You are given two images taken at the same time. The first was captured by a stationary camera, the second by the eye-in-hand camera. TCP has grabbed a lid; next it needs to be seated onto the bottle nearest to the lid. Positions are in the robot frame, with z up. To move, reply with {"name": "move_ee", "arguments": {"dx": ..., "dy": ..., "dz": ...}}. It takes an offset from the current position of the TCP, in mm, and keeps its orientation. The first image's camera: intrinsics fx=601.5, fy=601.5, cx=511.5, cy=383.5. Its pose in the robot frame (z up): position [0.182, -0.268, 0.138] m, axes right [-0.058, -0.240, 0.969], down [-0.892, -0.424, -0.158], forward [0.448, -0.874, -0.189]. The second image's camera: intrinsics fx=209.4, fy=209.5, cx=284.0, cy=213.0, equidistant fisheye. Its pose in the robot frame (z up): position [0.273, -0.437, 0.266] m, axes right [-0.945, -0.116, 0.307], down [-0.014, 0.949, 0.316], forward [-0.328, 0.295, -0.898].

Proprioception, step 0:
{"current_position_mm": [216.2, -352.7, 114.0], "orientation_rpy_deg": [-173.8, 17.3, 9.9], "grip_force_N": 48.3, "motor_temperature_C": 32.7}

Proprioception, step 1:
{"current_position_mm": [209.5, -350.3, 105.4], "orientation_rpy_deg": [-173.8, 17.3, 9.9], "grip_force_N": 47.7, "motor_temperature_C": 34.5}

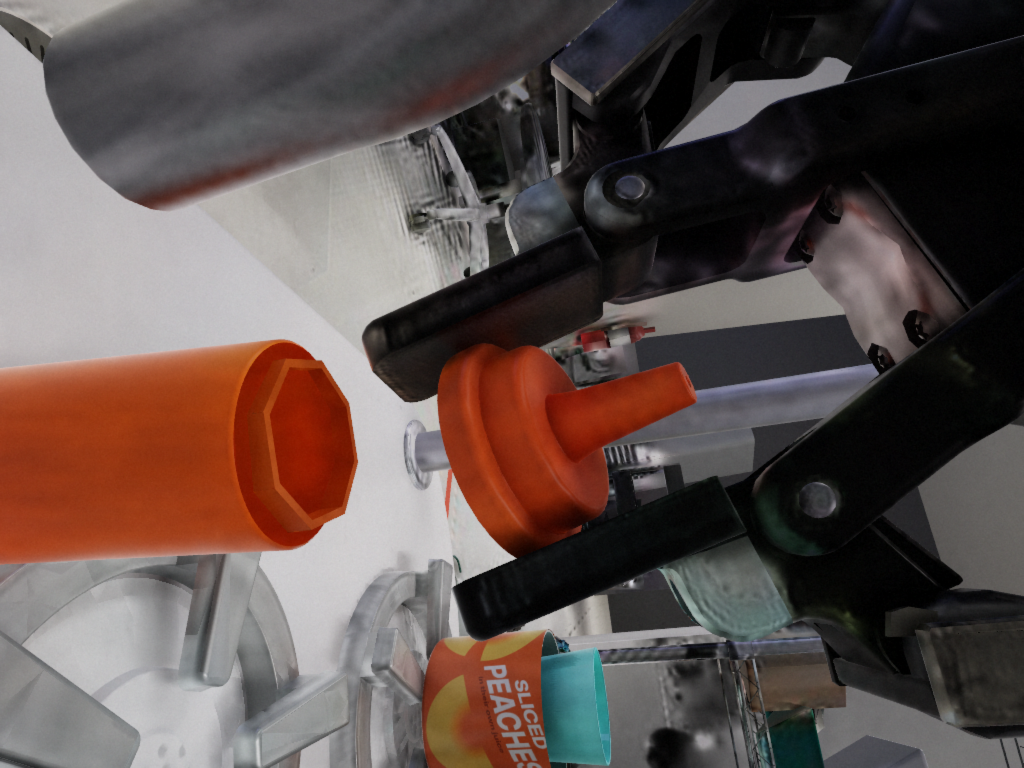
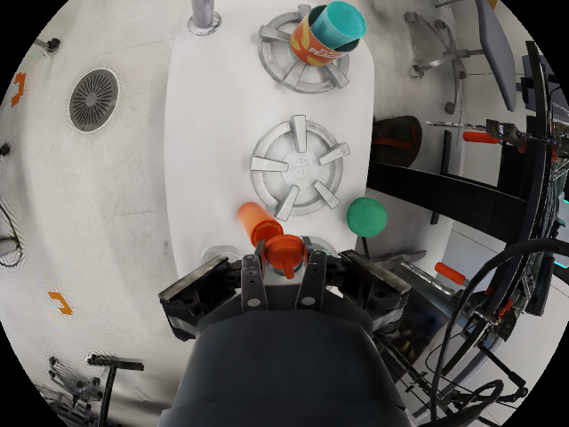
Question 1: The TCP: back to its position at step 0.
{"name": "move_ee", "arguments": {"dx": 6.7, "dy": -2.4, "dz": 8.6}}

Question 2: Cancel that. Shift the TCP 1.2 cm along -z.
{"name": "move_ee", "arguments": {"dx": 0.0, "dy": 0.0, "dz": -12.0}}
